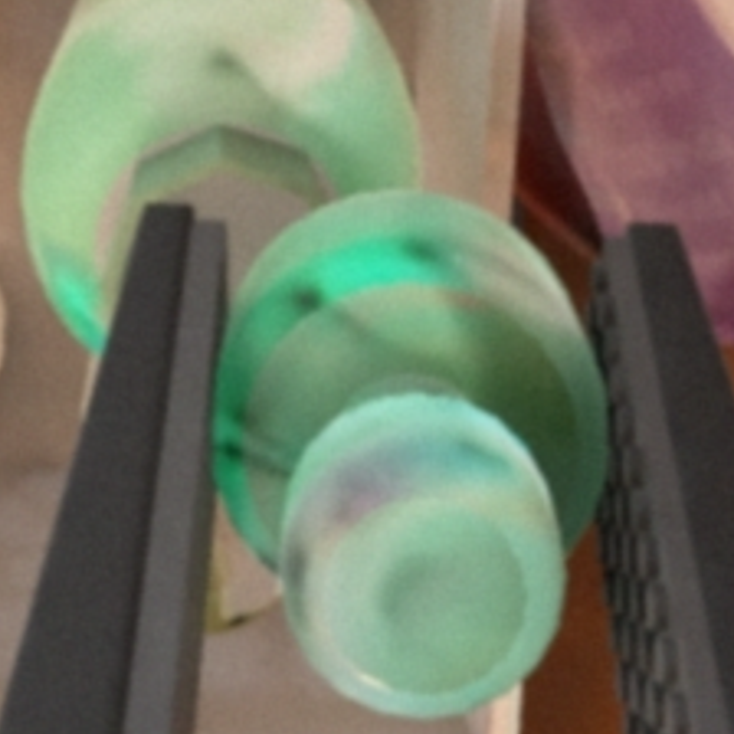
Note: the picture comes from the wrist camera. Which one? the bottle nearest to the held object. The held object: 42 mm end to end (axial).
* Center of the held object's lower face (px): (401,366)
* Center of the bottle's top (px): (229,281)
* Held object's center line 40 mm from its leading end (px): (422,581)
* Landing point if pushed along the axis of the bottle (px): (369,258)
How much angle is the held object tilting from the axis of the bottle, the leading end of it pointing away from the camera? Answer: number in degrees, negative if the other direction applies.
4
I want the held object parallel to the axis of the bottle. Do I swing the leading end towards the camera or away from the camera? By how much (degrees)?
Towards, 4 deg
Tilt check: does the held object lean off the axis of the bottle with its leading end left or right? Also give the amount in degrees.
Right, 4 deg
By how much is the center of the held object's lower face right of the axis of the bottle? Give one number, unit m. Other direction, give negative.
0.0158
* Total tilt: 6 deg
